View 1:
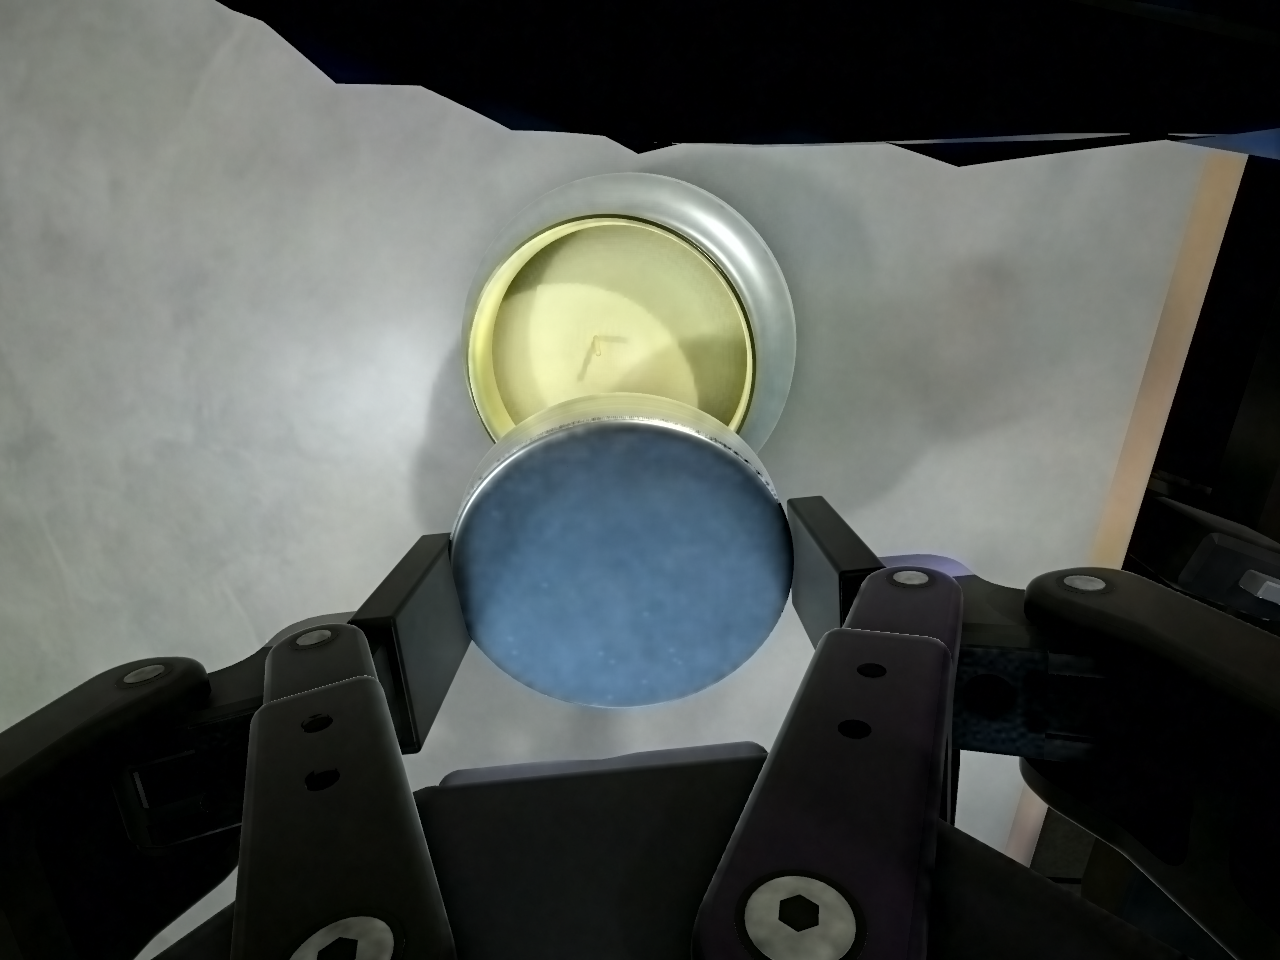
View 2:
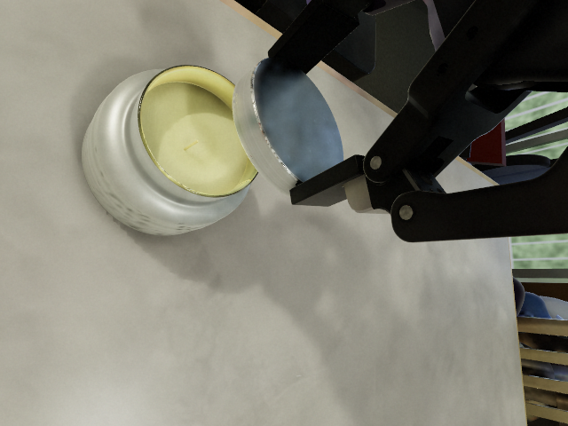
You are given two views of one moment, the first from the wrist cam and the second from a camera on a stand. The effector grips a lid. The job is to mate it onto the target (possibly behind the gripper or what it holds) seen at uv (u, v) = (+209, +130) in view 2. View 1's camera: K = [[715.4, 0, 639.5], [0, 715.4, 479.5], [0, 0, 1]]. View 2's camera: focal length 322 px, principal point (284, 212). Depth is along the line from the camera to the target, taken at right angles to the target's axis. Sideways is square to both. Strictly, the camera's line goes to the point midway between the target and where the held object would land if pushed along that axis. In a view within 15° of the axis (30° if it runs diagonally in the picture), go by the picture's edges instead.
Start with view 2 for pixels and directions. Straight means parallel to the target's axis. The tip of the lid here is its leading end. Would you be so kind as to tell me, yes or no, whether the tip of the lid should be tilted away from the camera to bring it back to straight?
Yes

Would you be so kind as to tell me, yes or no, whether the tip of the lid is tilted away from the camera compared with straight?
No

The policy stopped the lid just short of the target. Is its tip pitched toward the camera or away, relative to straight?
Its tip is pitched toward the camera.

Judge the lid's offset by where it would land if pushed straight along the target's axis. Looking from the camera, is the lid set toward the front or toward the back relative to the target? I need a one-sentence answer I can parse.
It is set toward the back.

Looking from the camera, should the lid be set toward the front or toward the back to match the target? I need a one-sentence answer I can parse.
It should be set toward the front.

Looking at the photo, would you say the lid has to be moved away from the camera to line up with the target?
No

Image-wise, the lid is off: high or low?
Low

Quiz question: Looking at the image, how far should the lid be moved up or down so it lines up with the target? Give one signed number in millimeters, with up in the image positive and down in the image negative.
+18.8 mm

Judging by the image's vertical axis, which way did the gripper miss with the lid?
Down
